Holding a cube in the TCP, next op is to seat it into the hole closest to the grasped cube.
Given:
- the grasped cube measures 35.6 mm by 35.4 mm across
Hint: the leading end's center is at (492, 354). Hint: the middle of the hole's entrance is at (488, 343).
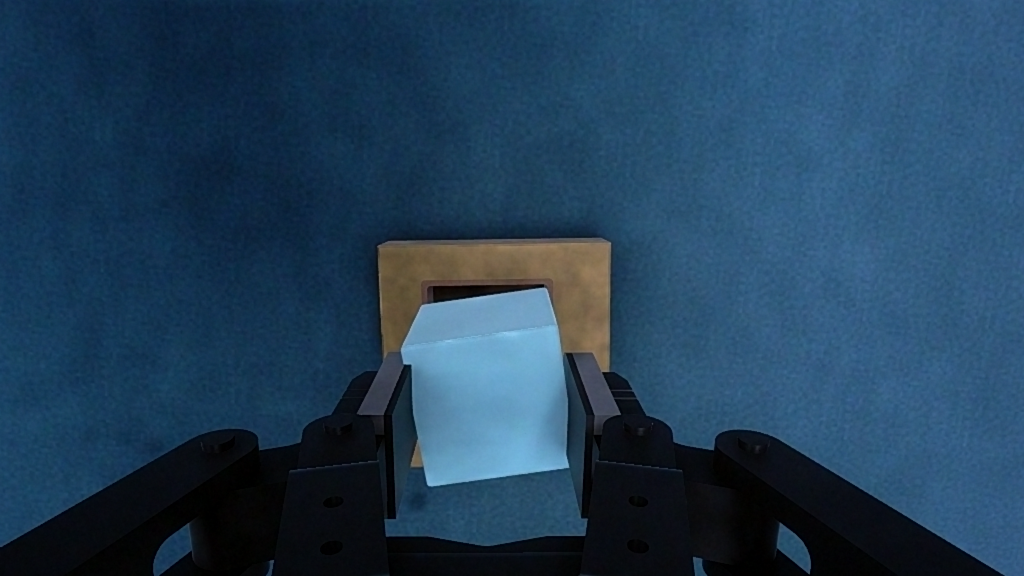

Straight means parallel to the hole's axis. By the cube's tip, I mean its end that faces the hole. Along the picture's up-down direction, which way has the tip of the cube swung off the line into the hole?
Upward
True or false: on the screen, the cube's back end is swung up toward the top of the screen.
False
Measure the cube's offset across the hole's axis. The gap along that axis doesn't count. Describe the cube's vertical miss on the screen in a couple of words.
Too far up
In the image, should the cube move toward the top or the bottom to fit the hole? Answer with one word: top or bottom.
bottom
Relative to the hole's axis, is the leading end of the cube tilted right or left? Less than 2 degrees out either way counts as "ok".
ok
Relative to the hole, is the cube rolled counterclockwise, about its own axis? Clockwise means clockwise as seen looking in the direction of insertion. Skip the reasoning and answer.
Yes
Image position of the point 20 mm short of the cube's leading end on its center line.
(491, 381)
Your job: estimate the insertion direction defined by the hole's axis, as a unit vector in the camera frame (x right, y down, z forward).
[-0.02, -0.16, 0.99]
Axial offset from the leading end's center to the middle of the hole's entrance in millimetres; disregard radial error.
Hard to tell from nearly end-on: roughly 9 to 30 mm. A side view would settle it.
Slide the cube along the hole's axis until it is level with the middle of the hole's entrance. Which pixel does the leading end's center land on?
(493, 338)
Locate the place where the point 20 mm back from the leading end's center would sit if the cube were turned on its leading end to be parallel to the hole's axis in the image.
(491, 375)
